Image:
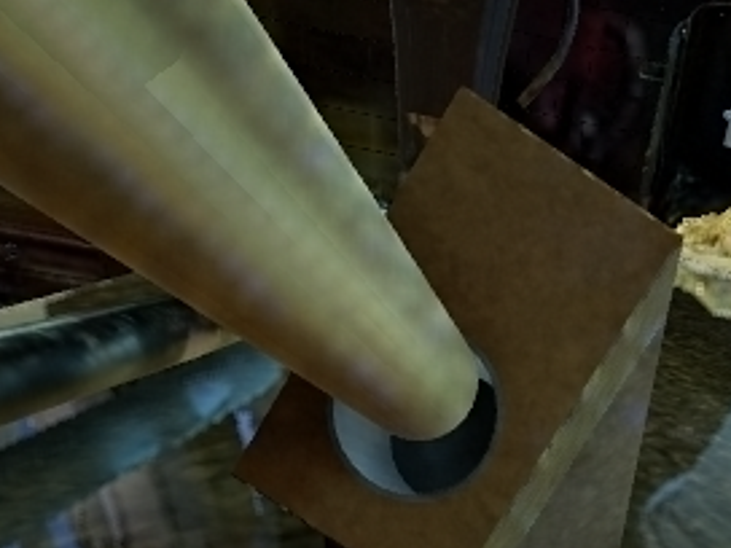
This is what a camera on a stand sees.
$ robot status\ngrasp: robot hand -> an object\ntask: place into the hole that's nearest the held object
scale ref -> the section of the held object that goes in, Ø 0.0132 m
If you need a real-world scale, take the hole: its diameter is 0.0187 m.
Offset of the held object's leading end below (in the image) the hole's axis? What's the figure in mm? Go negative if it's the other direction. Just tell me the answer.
-2.7

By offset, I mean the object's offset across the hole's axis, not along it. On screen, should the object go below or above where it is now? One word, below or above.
below

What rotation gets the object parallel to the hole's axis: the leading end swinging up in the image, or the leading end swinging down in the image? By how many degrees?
Up, 1 degree
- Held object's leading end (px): [421, 382]
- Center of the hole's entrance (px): [415, 411]
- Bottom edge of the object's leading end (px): [422, 443]
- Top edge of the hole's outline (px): [412, 325]
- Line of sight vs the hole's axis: 19 degrees
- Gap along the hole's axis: 1.8 mm
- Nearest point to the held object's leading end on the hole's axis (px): [410, 408]
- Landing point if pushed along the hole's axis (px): [426, 386]
